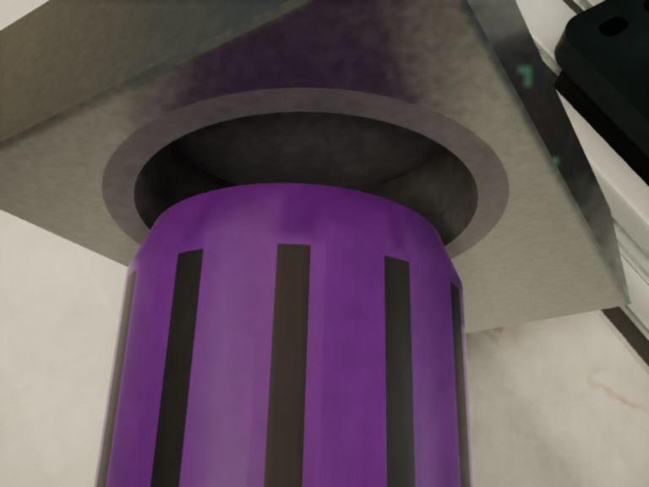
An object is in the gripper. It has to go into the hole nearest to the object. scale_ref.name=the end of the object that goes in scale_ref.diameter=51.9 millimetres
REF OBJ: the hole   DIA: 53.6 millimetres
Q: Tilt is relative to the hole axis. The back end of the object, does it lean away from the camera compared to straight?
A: Yes

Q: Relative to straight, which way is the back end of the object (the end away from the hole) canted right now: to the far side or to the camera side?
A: Far side

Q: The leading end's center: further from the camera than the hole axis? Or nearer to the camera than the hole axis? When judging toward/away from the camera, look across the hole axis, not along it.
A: Further

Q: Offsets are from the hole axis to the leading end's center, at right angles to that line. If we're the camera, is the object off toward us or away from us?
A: away from us

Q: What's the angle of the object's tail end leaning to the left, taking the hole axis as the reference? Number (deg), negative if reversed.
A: 2

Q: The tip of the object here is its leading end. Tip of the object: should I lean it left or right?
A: Left.

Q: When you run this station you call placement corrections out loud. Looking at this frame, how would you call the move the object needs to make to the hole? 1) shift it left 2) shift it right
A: 2
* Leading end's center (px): [297, 248]
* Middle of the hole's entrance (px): [307, 214]
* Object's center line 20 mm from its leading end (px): [292, 370]
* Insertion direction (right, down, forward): [0.00, -0.90, 0.43]
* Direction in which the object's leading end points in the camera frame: [0.02, -0.92, 0.38]
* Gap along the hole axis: 4 mm
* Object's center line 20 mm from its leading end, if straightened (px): [295, 368]
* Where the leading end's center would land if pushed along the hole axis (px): [297, 226]
